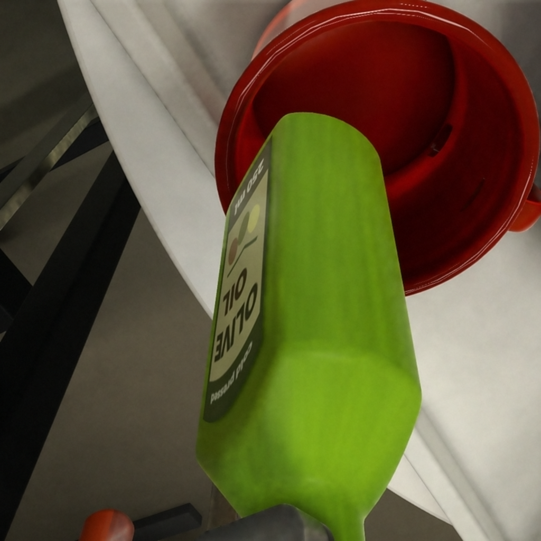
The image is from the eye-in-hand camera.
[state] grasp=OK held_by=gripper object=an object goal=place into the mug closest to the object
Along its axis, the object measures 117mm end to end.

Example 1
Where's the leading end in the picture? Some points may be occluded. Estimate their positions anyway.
(299, 185)
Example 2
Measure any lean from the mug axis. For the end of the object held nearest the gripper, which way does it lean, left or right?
left
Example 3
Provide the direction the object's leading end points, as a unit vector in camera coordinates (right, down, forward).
[0.03, -0.66, 0.75]
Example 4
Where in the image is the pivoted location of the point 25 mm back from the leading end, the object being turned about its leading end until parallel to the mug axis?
(302, 231)
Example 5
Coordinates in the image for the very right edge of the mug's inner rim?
(522, 144)
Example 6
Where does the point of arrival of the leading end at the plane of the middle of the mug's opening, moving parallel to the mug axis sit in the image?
(298, 165)
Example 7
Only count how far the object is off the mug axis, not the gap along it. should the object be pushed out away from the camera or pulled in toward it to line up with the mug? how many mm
pushed out away from the camera, 6.0 mm
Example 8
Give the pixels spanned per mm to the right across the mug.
3.6
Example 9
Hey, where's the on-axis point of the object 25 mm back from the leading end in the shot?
(300, 244)
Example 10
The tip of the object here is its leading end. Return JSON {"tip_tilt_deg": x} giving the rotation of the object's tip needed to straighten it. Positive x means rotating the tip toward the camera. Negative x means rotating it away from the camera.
{"tip_tilt_deg": -8.3}
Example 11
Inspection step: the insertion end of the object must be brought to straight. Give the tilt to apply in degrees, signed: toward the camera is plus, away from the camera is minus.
-8.3°
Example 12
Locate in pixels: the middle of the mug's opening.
(372, 172)
